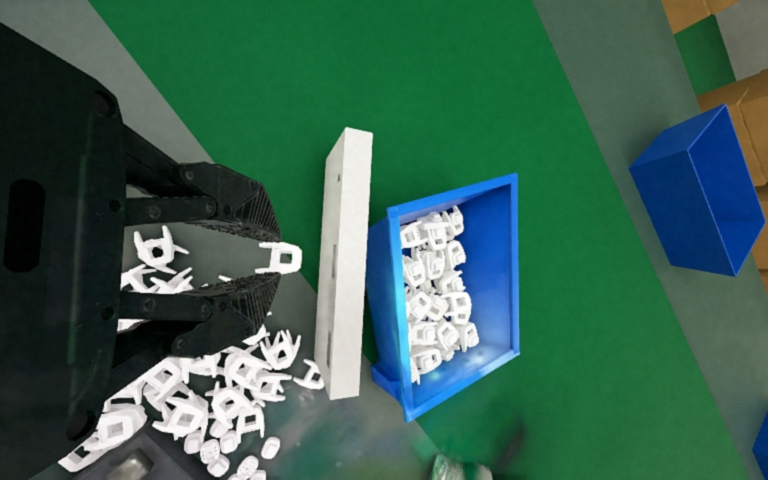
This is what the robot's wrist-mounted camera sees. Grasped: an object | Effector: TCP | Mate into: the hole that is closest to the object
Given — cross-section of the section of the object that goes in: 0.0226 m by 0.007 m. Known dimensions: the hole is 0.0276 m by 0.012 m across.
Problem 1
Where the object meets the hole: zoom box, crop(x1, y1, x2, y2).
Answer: crop(230, 200, 350, 320)
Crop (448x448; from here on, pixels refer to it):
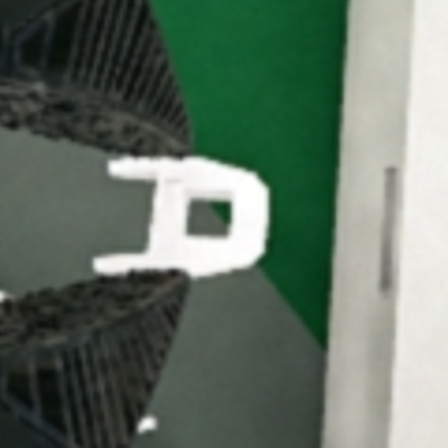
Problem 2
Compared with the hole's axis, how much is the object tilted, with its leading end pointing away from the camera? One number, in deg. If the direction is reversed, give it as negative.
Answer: -13
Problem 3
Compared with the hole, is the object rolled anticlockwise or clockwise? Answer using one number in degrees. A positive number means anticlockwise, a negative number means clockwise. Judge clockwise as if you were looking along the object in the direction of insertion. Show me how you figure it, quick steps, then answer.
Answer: Across its leading end, its midline runs from (261, 256) to (268, 184)
Matched to the hole, that would run from (263, 257) to (267, 182)
So it's rolled about 17° anticlockwise
Answer: 17
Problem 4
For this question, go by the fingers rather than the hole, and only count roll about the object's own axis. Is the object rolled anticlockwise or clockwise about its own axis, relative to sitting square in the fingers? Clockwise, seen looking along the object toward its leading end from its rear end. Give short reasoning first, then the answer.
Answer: Across its leading end, its midline runs from (261, 256) to (268, 184)
Square in the fingers, that would run from (263, 257) to (267, 182)
So it's rolled about 16° anticlockwise
Answer: anticlockwise
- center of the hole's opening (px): (387, 232)
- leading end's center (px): (265, 220)
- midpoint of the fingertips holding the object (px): (158, 213)
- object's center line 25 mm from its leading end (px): (129, 215)
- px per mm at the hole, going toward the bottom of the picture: 4.7
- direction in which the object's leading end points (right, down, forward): [0.99, 0.05, 0.15]
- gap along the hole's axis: 26.2 mm
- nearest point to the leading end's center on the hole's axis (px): (259, 227)
